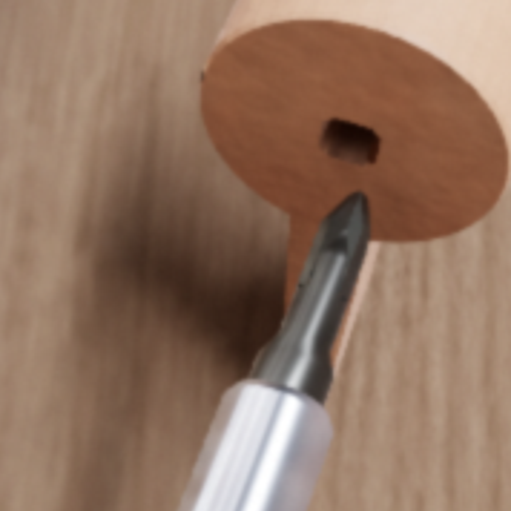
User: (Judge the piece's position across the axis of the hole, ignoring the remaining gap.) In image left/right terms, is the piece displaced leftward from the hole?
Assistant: No

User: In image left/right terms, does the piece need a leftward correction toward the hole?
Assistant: Yes

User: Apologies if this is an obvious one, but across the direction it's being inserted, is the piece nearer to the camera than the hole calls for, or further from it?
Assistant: nearer

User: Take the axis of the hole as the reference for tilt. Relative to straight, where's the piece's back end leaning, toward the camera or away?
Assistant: It's leaning away from the camera.
